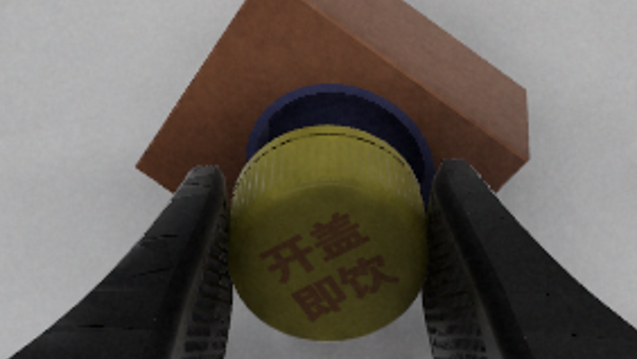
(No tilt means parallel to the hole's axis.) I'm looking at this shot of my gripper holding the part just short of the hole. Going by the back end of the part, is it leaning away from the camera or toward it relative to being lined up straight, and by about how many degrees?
Toward the camera, 4°
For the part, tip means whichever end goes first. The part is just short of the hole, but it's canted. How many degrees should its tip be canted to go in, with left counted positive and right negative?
-12°
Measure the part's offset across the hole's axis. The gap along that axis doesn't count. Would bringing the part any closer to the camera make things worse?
Yes
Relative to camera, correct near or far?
Far
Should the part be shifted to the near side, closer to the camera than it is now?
No
